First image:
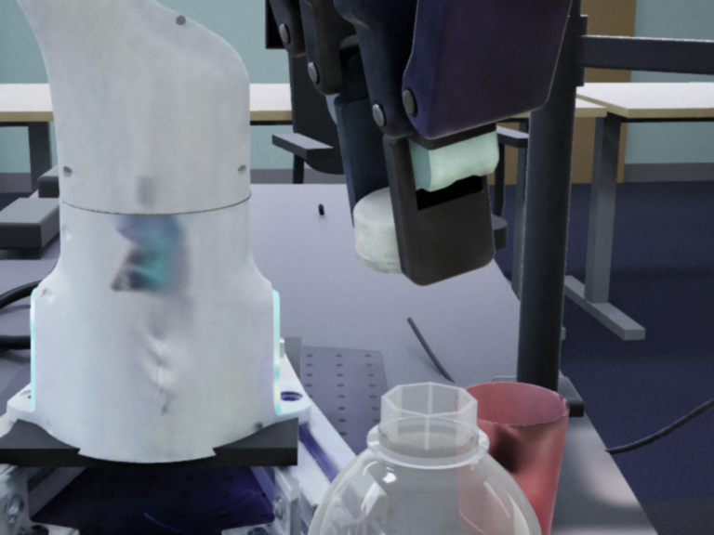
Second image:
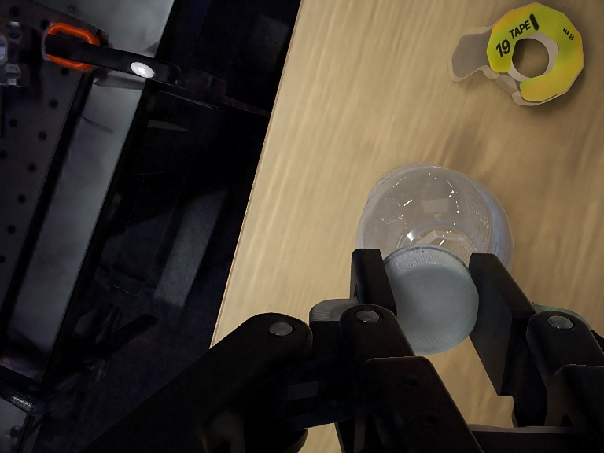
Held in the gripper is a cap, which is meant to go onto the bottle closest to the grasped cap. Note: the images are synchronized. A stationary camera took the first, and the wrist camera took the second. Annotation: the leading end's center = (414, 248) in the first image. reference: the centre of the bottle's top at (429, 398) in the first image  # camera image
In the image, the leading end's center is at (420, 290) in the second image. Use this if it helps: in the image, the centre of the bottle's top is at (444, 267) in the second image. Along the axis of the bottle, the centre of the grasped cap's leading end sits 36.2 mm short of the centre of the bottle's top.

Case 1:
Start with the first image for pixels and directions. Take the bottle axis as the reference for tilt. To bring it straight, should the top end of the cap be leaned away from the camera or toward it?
Lean it 12 degrees away from the camera.
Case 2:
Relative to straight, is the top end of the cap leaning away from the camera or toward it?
It leans 12 degrees toward the camera.
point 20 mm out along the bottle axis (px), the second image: (450, 279)
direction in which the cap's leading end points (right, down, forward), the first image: [0.14, 0.89, 0.43]
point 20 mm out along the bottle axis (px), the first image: (431, 321)
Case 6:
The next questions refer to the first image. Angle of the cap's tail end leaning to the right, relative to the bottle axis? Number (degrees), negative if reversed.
-8
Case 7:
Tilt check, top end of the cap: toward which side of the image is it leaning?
Left
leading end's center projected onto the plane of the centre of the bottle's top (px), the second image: (414, 266)
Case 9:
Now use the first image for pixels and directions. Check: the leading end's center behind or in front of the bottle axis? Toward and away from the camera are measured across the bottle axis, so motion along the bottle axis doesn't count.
behind
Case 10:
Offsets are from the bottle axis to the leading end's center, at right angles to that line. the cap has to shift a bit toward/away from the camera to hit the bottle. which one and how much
toward, 8.8 mm
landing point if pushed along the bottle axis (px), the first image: (410, 385)
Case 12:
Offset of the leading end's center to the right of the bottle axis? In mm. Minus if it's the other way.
-4.7
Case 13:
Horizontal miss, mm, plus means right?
-4.7 mm
